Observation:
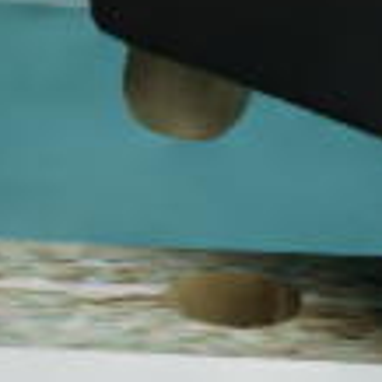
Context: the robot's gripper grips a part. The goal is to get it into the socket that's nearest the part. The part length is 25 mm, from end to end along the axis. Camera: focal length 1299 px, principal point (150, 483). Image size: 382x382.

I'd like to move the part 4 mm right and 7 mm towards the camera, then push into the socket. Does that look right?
Not yet. Swing the part's top 10 degrees left and 6 degrees away from the camera, pivoting on its bottom. Then make that move, and slide it straight in.
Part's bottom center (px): (179, 122)
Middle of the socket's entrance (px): (233, 298)
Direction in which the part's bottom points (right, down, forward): [-0.18, 0.77, 0.61]
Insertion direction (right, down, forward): [-0.02, 0.85, 0.53]
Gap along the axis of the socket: 8 mm
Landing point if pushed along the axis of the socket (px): (175, 249)
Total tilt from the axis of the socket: 11 degrees
